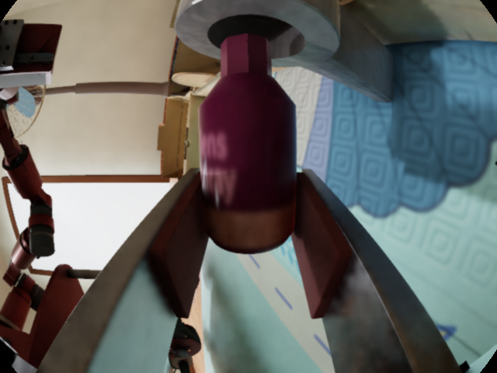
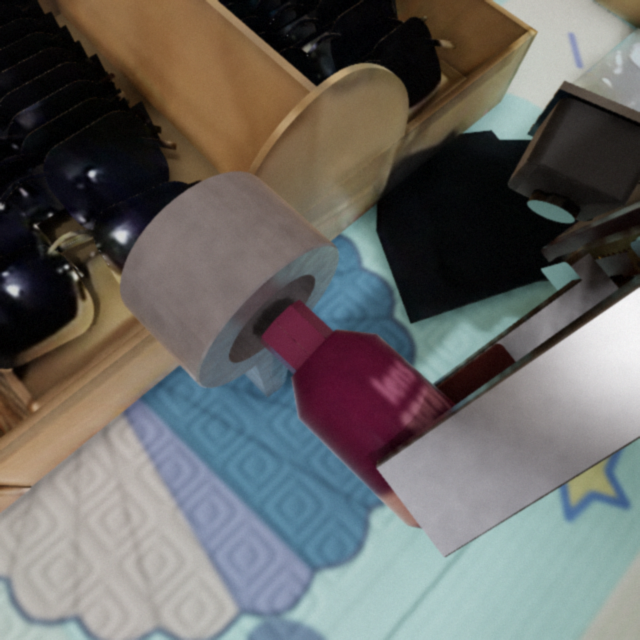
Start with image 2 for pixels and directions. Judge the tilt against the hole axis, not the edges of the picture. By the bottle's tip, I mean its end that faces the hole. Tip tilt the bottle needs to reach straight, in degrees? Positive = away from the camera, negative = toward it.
+8°
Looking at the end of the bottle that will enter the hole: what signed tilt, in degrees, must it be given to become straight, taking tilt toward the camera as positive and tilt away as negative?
-8°
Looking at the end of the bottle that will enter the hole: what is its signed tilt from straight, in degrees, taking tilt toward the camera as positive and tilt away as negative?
8°
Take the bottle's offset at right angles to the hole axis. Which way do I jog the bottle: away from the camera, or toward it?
away
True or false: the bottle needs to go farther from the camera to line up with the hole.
True
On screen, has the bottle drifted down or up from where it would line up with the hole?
Up
